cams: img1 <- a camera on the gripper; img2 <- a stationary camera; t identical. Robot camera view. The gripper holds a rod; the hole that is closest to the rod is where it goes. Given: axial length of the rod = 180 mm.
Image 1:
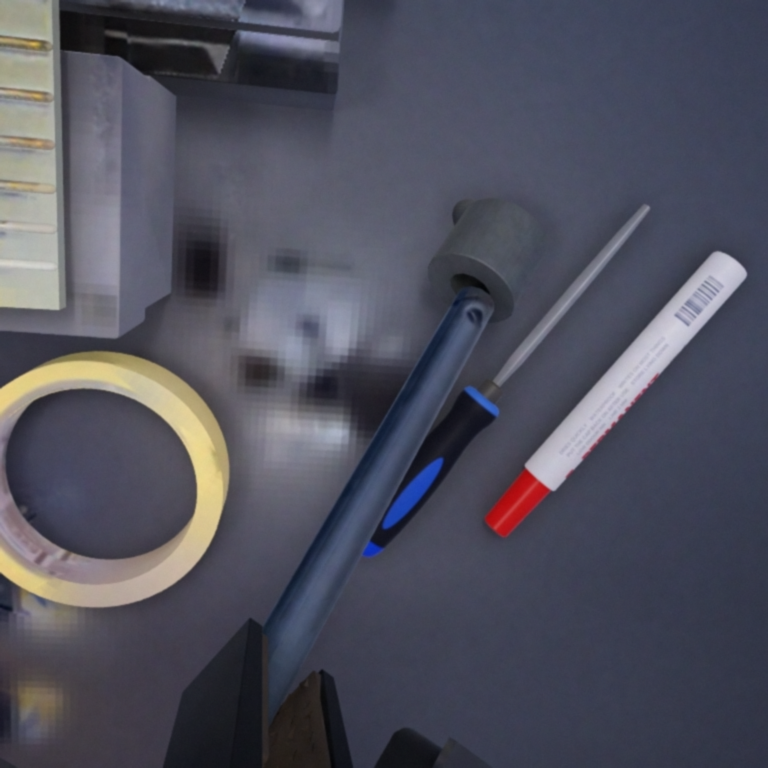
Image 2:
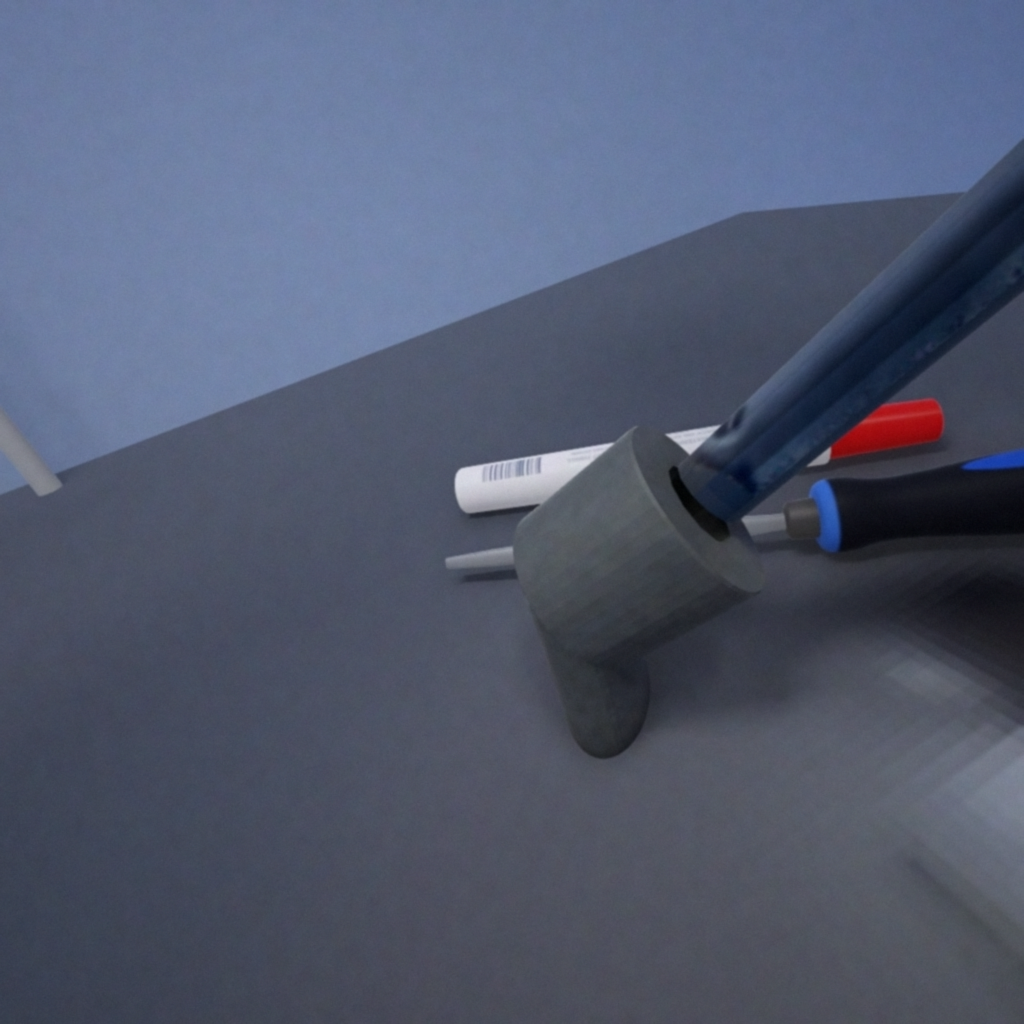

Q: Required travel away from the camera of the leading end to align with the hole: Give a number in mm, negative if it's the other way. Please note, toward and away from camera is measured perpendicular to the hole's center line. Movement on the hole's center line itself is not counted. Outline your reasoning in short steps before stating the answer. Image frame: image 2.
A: Image 2: leading end at (708, 491), hole at (699, 503)
Image 1: leading end at (475, 301), hole at (470, 289)
Let g be the gap along the axis, d the offset away from image 2's camera, and s the offset downward in image 2
s ≈ -0.8 mm
In image 2 it looks 2.4 mm out along the axis: 0.96 g + 0.28 d = 2.4
In image 1 it looks 4.0 mm across the axis (right is positive): 0.72 d - 0.7 s = 4.0
Solving: g = 1.1 mm, d = 4.8 mm
So: -4.8

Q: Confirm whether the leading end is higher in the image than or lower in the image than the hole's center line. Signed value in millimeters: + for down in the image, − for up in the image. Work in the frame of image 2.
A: -0.8

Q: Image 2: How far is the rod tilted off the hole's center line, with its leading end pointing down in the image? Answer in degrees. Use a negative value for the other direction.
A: 6

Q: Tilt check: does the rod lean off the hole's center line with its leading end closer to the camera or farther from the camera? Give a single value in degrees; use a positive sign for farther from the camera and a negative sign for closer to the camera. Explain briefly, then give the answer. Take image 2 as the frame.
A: If it were straight, the rod would be seen about 75° from end-on
It's seen about 71° from end-on
Its back end leans 75 - 71 = 4° closer to the camera, so its leading end points farther from the camera
So: 4

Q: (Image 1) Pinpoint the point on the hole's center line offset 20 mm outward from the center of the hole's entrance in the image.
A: (444, 330)

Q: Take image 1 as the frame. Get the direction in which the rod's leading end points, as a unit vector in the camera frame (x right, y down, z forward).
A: [0.44, -0.72, 0.54]

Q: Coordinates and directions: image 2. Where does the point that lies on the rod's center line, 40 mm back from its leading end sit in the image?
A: (926, 300)

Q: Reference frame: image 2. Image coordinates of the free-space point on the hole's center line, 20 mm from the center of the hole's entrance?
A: (809, 428)

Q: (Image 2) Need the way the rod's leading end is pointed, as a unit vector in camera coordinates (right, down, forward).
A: [-0.55, 0.63, 0.55]

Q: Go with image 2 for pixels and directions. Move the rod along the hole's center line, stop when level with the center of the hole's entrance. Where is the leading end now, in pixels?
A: (703, 495)

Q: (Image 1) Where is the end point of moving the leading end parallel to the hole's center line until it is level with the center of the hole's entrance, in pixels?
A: (477, 299)

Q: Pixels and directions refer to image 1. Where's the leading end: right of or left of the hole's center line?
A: right

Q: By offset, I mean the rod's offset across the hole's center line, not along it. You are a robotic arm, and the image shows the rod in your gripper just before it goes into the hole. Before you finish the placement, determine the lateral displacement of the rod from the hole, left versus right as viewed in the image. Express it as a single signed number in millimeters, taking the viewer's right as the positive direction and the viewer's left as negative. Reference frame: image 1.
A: +4.0 mm
